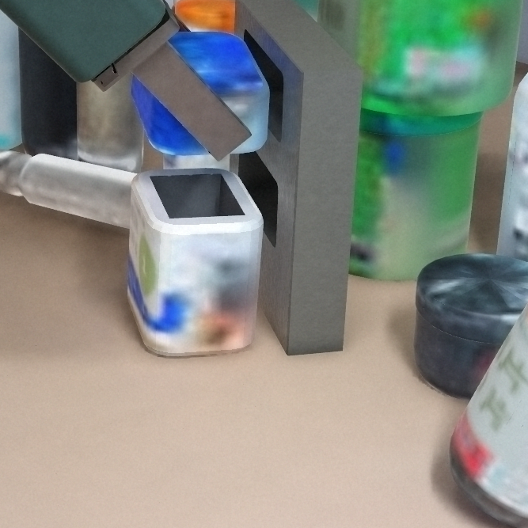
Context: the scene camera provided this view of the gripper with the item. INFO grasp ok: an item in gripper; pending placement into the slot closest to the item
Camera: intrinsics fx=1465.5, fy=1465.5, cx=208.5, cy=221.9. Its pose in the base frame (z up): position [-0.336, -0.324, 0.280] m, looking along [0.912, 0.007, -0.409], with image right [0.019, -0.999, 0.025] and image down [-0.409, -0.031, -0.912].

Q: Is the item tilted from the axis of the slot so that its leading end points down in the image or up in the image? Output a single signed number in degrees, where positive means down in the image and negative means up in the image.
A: -1
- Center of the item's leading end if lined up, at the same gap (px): (254, 84)
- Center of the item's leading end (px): (256, 88)
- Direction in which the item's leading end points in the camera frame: [0.97, -0.08, 0.21]

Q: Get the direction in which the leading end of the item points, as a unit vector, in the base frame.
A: [0.24, -0.97, 0.02]
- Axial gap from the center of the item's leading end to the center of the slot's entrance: 0.0033 m

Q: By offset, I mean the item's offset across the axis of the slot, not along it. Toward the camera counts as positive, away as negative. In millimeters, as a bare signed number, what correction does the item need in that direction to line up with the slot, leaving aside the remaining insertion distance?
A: -3.0

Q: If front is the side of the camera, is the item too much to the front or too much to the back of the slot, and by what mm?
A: Too much to the front, 3.0 mm.

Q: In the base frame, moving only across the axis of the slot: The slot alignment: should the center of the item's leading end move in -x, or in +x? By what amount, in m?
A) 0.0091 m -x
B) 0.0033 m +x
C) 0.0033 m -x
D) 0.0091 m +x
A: B
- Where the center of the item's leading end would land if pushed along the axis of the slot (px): (263, 88)

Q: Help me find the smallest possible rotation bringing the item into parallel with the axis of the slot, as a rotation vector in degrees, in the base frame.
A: [1, 0, 0]
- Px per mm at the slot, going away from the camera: 0.6
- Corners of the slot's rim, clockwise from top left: (243, 26), (284, 75), (281, 145), (241, 91)

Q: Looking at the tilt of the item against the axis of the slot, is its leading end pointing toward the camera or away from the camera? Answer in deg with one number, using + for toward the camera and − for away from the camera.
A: 0

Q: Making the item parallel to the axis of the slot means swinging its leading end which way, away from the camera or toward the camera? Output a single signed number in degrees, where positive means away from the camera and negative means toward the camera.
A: 0

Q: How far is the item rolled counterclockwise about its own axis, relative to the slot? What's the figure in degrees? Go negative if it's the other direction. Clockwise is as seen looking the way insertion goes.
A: -8

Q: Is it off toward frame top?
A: No

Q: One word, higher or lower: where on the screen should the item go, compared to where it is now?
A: higher
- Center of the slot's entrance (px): (261, 84)
